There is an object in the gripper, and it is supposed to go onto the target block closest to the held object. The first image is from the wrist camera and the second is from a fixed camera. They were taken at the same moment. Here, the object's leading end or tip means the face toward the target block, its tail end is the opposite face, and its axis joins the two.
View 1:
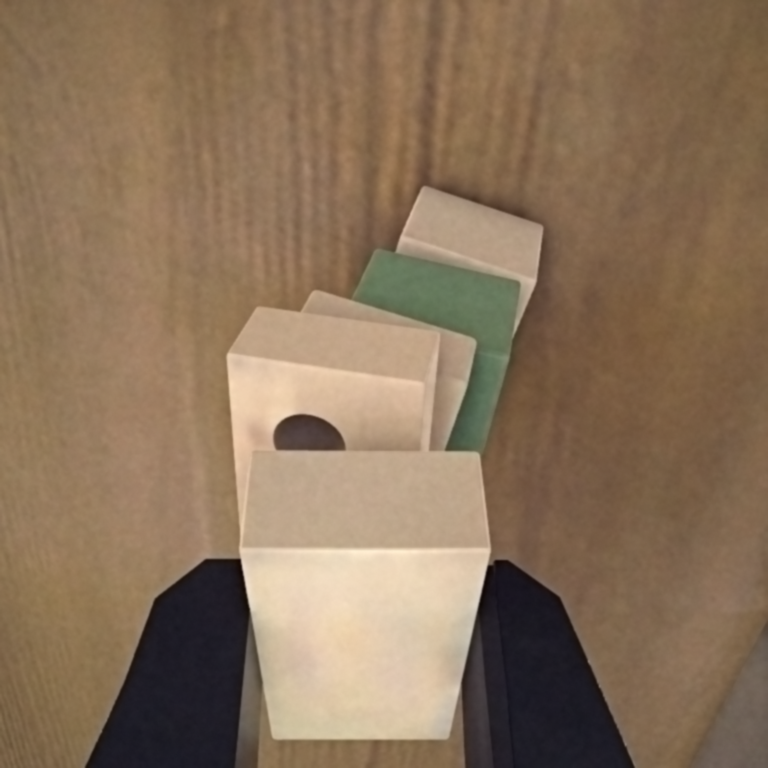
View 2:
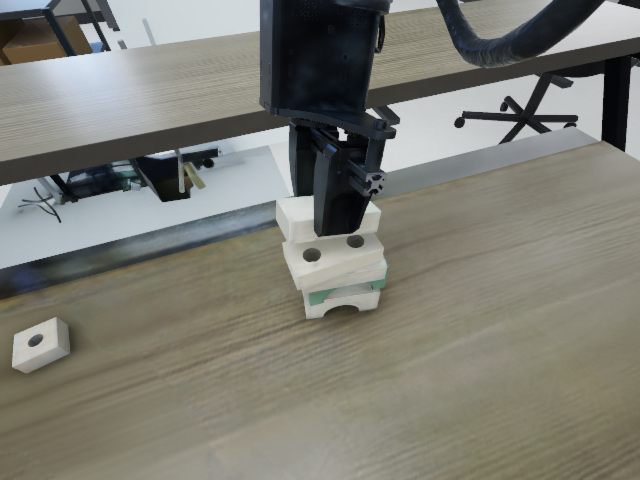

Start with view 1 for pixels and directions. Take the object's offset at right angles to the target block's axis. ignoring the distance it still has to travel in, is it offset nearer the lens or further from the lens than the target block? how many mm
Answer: nearer the lens, 2 mm
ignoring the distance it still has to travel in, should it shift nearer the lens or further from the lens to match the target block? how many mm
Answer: further from the lens, 2 mm
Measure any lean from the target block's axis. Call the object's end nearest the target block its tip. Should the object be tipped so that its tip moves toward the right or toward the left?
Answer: Its tip should move toward the right.
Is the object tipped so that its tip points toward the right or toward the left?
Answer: Its tip points toward the left.
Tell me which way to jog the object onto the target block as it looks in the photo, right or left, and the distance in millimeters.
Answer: Left, 8 millimeters
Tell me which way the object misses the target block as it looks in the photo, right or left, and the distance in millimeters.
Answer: Right, 8 millimeters
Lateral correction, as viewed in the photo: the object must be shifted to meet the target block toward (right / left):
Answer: Left
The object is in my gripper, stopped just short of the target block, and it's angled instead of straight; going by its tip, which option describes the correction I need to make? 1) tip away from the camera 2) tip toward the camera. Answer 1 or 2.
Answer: 1
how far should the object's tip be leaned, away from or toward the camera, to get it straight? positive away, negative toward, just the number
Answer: +9.1°
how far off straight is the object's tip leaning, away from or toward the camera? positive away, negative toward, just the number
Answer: -9.1°
